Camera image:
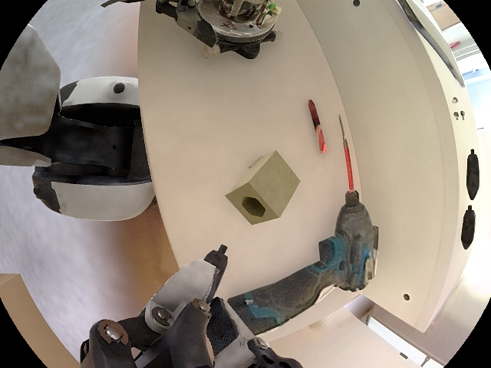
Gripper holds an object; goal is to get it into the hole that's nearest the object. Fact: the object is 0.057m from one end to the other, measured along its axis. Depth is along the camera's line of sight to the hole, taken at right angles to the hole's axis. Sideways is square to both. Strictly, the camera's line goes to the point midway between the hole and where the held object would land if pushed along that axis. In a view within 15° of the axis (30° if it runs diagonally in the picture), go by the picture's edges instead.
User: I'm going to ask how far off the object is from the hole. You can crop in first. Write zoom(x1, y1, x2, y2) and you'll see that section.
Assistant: zoom(180, 180, 290, 290)
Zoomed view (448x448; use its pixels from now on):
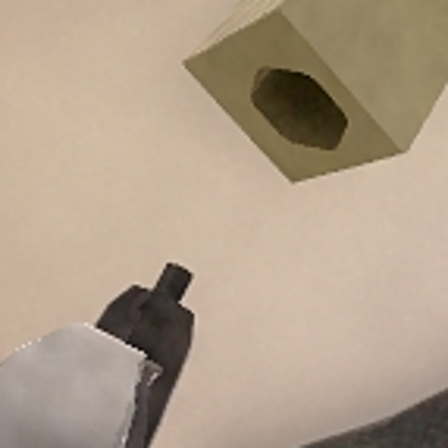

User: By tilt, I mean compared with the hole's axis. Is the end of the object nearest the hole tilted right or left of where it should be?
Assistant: left

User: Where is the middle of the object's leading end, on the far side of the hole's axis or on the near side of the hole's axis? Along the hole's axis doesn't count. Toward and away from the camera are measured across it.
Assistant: far side

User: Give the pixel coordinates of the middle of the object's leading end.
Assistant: (180, 270)

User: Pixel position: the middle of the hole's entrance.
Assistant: (297, 109)

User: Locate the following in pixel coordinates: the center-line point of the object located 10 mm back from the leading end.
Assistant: (154, 319)

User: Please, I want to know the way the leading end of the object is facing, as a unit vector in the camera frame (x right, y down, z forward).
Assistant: [0.38, -0.68, 0.62]

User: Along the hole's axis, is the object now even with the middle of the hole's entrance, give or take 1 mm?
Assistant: no

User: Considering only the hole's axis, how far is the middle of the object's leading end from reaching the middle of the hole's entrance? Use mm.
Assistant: 35.0 mm

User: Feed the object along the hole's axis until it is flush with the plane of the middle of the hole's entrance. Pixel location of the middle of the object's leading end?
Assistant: (282, 137)
